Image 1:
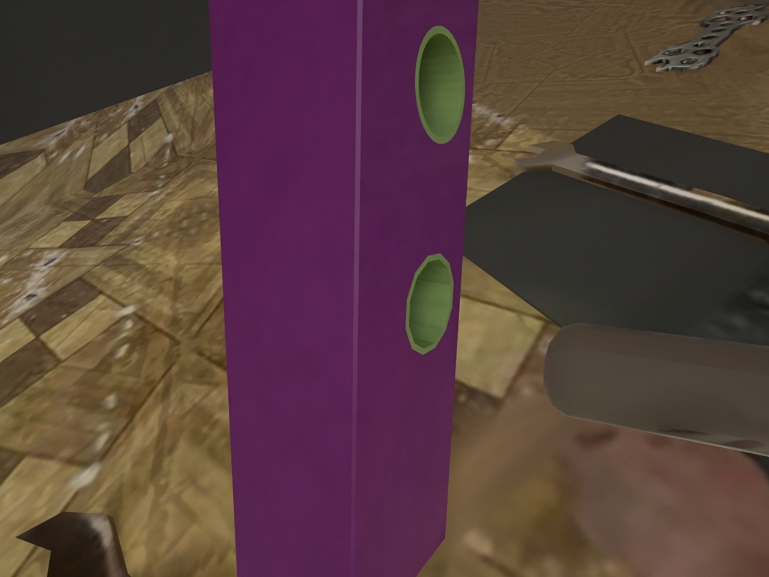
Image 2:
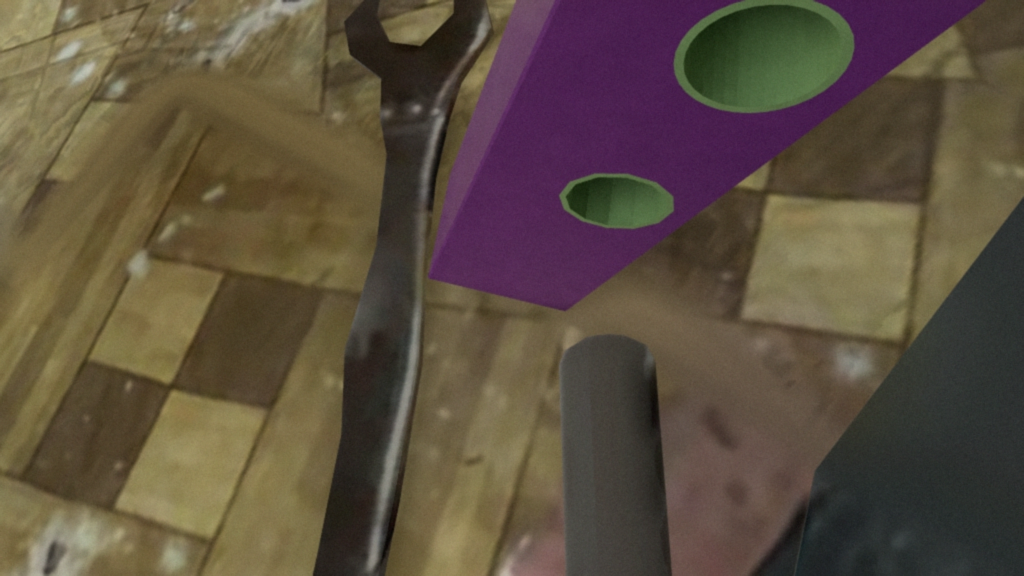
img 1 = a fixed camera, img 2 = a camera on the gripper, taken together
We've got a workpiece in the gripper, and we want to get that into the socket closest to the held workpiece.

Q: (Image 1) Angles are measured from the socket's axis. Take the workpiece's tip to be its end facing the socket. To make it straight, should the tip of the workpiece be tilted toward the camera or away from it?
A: The tip should be tilted 9° away from the camera.
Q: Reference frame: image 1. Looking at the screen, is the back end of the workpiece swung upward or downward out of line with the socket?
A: upward
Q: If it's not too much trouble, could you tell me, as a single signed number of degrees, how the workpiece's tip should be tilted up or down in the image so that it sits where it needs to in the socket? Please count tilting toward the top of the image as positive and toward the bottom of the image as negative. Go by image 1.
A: +3°
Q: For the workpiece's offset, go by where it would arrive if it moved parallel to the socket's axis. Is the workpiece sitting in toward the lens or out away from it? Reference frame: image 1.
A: out
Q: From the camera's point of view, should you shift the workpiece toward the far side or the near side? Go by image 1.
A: The near side
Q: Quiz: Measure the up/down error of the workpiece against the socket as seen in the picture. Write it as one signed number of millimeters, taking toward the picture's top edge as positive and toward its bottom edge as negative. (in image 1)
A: -8.2 mm
